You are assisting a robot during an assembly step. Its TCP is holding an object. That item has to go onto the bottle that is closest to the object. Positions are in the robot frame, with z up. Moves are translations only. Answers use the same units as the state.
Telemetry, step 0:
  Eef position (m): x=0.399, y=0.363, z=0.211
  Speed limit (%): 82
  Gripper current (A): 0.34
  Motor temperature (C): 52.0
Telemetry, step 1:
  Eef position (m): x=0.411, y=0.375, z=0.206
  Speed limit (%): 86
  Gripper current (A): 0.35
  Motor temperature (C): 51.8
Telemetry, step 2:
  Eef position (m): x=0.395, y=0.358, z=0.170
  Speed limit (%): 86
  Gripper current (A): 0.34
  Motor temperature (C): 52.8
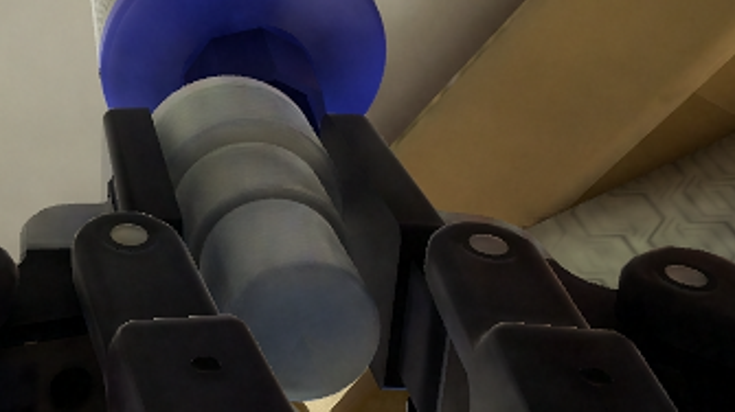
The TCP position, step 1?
x=0.411, y=0.375, z=0.206
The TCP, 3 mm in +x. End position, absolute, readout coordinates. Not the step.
x=0.398, y=0.358, z=0.170
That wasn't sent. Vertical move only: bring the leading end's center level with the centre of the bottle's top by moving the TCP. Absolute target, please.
x=0.395, y=0.358, z=0.158
